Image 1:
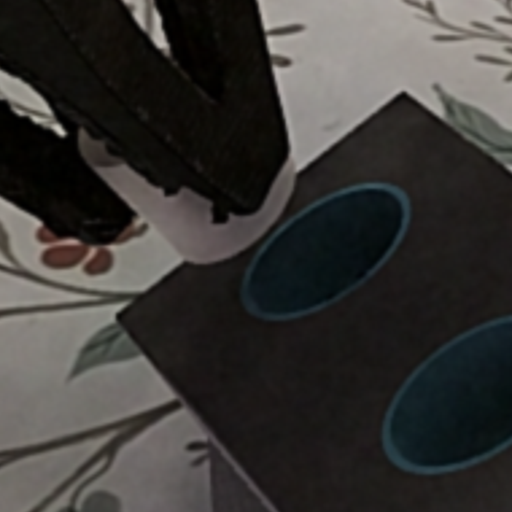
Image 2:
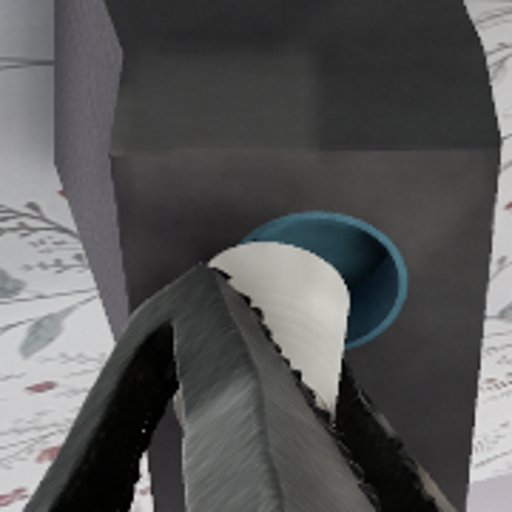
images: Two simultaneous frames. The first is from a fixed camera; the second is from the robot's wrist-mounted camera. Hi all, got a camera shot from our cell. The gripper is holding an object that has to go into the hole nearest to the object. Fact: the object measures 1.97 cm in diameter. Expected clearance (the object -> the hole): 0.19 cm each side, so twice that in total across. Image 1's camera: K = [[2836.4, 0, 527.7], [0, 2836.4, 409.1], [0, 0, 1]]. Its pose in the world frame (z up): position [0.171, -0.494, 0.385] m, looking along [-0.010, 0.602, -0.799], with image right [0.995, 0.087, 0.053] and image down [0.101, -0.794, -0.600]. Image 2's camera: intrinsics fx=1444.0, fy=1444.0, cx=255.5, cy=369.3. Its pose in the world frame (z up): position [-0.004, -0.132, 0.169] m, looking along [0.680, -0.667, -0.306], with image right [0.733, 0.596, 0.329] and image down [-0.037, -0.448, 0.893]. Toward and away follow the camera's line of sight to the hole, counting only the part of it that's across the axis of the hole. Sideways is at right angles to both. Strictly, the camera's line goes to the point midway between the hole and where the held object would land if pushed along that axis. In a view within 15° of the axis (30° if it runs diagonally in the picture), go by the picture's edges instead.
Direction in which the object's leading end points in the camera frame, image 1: [0.51, 0.55, 0.66]
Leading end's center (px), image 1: (233, 203)
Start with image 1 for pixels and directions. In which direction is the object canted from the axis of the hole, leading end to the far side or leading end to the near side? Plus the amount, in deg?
7.6 degrees to the far side
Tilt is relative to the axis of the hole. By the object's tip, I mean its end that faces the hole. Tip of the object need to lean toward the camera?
Yes
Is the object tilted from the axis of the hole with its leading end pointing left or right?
Right
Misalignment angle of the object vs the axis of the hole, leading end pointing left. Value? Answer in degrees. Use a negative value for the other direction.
-6.4
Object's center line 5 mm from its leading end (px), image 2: (269, 323)
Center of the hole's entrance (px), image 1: (324, 250)
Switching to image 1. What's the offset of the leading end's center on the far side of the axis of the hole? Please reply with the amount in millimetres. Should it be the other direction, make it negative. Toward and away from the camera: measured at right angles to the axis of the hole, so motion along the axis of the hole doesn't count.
6.5
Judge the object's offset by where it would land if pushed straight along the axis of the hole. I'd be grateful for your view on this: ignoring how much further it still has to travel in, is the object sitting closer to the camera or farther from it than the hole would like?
farther
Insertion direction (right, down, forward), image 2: [0.02, -0.68, 0.73]
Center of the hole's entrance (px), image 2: (314, 286)
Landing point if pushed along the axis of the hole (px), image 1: (273, 258)
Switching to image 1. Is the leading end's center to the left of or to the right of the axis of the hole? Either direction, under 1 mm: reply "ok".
Left
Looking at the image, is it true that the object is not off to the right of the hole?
Yes
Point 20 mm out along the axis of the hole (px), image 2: (317, 385)
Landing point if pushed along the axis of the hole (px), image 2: (274, 247)
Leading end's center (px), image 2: (274, 295)
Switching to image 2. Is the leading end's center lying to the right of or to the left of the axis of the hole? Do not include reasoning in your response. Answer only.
Left
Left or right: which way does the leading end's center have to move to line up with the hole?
Right
